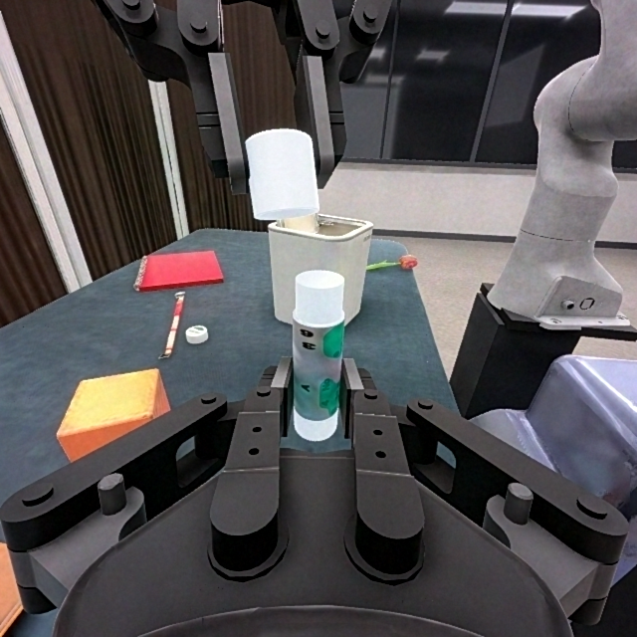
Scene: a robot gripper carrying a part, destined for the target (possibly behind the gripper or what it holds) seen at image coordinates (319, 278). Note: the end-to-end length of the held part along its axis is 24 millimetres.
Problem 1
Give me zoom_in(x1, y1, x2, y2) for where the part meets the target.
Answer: zoom_in(170, 60, 420, 310)
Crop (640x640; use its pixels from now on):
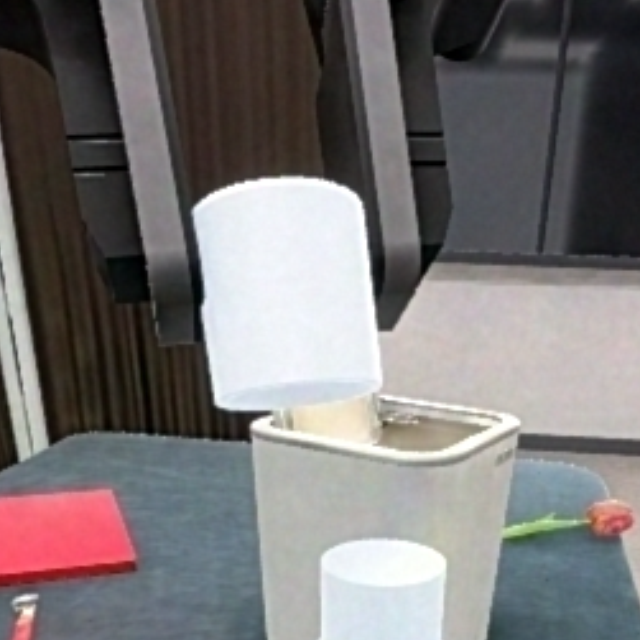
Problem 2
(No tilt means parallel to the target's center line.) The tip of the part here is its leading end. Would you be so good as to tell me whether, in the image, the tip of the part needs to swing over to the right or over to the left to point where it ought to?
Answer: It needs to swing 8° over to the left.
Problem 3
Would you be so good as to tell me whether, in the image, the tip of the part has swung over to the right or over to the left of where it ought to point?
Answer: It has swung 8° over to the right.
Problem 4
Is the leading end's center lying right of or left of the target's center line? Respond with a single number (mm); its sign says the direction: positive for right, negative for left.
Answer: -12.8
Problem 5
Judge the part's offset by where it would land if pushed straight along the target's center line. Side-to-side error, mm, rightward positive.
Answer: -12.8 mm
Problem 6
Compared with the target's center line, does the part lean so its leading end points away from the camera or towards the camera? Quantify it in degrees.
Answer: towards, 19 degrees
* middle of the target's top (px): [383, 559]
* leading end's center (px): [299, 396]
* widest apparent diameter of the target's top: 126 px
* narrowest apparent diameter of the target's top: 48 px
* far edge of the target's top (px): [381, 537]
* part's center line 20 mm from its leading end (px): [279, 244]
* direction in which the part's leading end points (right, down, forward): [0.12, 0.97, 0.19]
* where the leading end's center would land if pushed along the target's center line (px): [302, 565]
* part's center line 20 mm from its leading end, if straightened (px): [296, 235]
